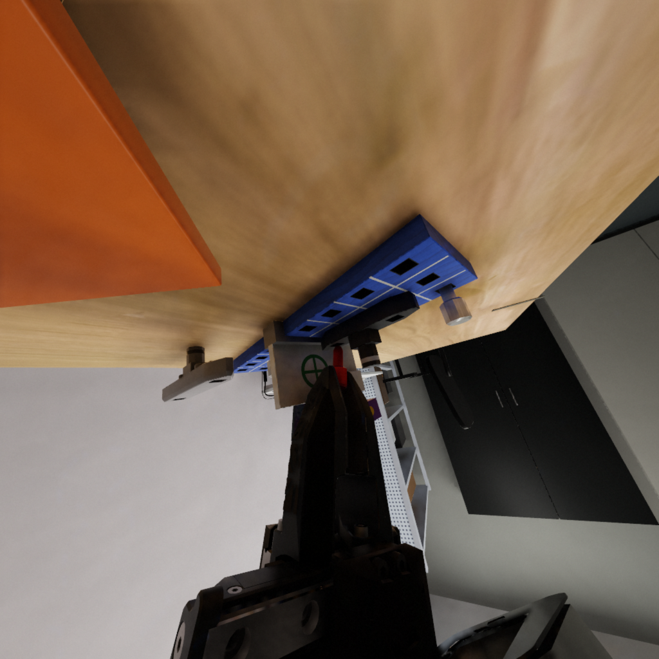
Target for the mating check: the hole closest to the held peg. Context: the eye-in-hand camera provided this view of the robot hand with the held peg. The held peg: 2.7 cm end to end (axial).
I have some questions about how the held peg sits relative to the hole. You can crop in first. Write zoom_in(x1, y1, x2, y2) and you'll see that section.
zoom_in(290, 310, 390, 410)
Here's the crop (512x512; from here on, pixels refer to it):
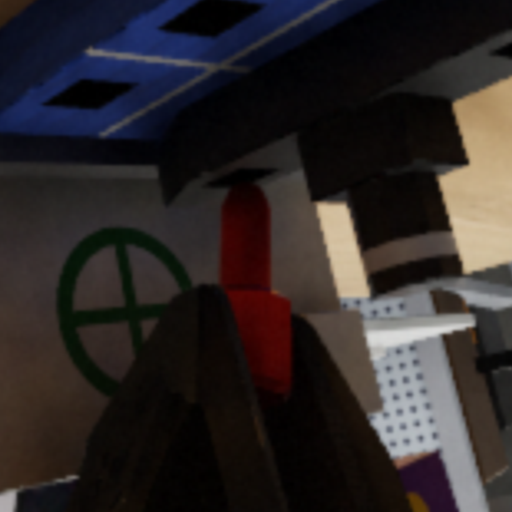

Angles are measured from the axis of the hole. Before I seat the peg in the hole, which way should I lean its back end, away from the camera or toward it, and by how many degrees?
Away from the camera, by 16 degrees.

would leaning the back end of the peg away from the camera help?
yes

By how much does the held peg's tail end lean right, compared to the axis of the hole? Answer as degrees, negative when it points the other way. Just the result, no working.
-12

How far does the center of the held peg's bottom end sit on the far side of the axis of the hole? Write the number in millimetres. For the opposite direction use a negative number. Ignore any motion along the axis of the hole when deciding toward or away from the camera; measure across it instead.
-0.4
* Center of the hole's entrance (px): (240, 178)
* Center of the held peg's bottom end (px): (246, 188)
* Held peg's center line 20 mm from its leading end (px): (244, 339)
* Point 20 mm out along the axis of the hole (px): (275, 333)
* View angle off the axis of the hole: 77°
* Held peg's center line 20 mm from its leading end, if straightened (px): (280, 345)
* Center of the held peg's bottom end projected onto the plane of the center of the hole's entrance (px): (243, 176)
